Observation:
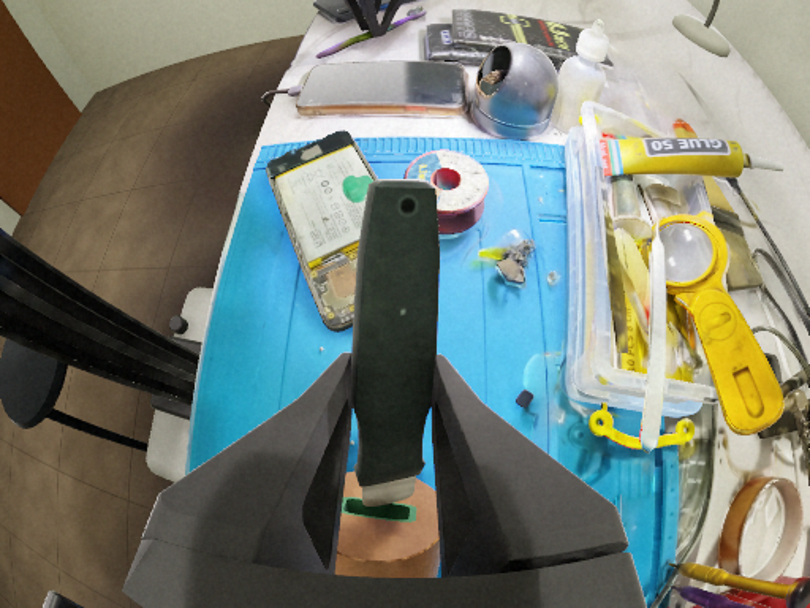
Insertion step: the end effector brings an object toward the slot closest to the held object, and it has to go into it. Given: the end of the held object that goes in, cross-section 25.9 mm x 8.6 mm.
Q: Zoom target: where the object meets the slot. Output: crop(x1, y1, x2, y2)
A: crop(210, 240, 550, 580)
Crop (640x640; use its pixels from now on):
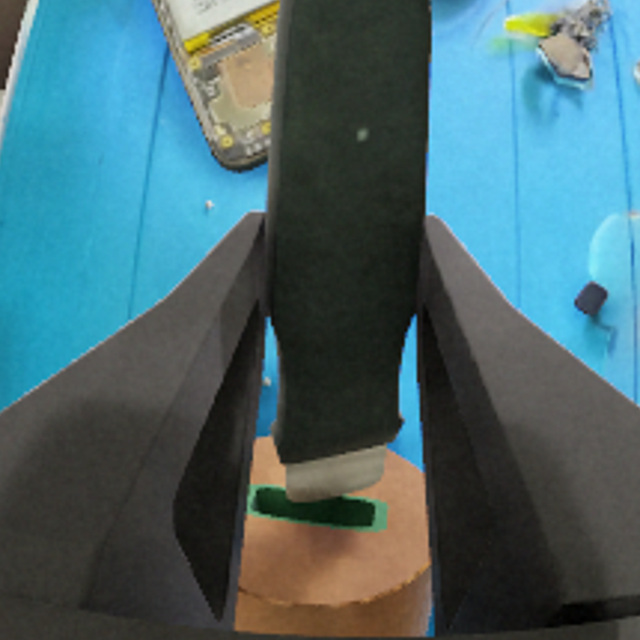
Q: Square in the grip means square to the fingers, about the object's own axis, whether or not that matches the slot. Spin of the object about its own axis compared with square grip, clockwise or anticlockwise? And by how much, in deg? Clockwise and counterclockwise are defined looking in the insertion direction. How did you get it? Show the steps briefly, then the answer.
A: Across its leading end, its midline runs from (293, 505) to (376, 486)
Square in the fingers, that would run from (291, 493) to (378, 497)
So it's rolled about 19° anticlockwise
=> anticlockwise, 19°
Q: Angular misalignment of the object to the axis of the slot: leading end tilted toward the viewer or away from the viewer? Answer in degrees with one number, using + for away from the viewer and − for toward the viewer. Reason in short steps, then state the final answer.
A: If it were straight, the object would be seen about 48° from end-on
It's seen about 37° from end-on
Its back end leans 48 - 37 = 11° toward the viewer, so its leading end points away from the viewer
=> 11
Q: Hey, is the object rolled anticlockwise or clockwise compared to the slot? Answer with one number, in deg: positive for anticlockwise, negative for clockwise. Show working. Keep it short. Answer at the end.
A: Across its leading end, its midline runs from (293, 505) to (376, 486)
Matched to the slot, that would run from (292, 489) to (378, 501)
So it's rolled about 26° anticlockwise
=> 26
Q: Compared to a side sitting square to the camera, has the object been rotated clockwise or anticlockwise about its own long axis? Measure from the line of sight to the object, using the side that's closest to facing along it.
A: anticlockwise
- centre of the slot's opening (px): (313, 507)
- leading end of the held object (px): (335, 496)
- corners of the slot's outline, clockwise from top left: (258, 485), (376, 501), (372, 529), (248, 512)
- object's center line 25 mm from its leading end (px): (338, 418)
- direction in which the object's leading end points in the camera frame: [-0.05, 0.92, 0.38]
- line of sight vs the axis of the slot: 47°
